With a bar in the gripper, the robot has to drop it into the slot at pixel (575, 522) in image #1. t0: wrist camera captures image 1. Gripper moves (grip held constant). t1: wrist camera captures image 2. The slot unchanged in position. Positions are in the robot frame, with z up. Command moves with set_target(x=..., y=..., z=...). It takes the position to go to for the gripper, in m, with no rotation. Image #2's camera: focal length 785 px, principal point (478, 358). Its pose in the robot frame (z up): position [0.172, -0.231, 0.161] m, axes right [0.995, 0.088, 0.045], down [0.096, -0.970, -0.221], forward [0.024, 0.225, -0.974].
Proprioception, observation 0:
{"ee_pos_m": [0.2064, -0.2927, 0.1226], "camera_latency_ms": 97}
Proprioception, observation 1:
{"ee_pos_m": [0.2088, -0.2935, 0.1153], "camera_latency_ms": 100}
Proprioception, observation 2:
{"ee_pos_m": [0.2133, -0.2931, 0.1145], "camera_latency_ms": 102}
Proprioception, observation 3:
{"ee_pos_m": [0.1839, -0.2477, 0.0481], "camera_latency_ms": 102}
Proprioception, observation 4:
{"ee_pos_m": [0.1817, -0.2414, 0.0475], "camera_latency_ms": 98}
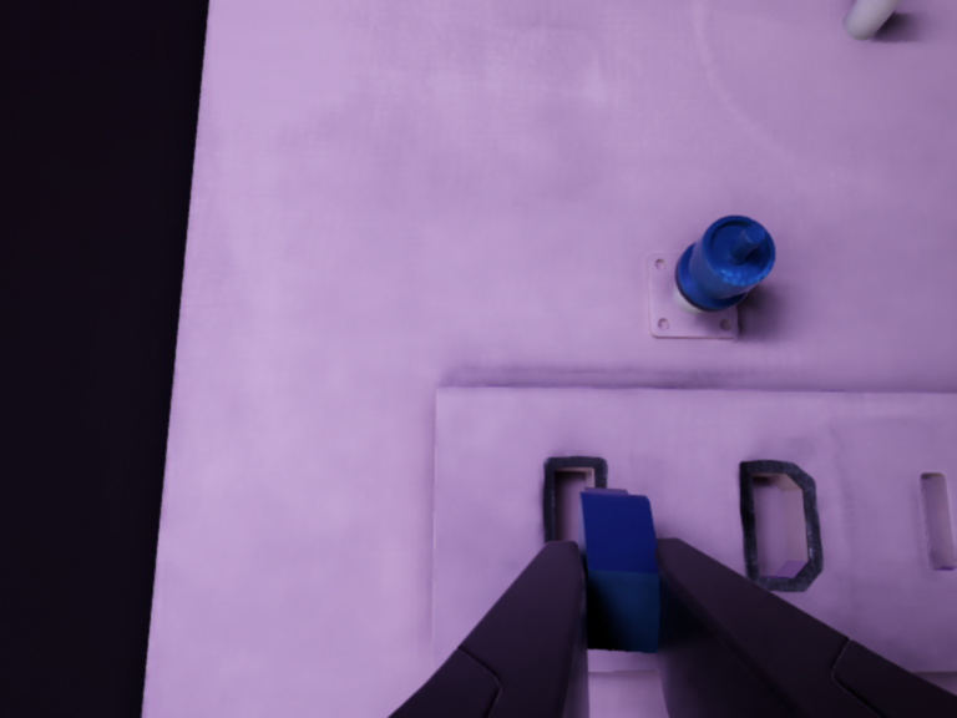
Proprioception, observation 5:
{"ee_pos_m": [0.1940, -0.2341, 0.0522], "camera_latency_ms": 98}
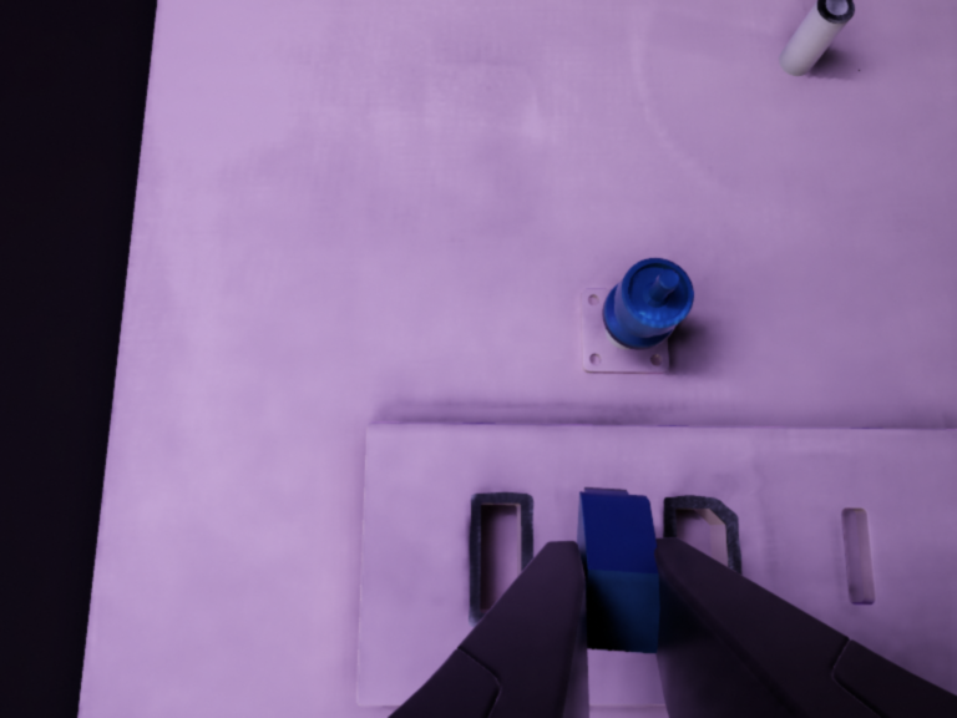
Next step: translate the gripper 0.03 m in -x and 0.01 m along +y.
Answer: set_target(x=0.1640, y=-0.2241, z=0.0522)

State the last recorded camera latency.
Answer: 98 ms
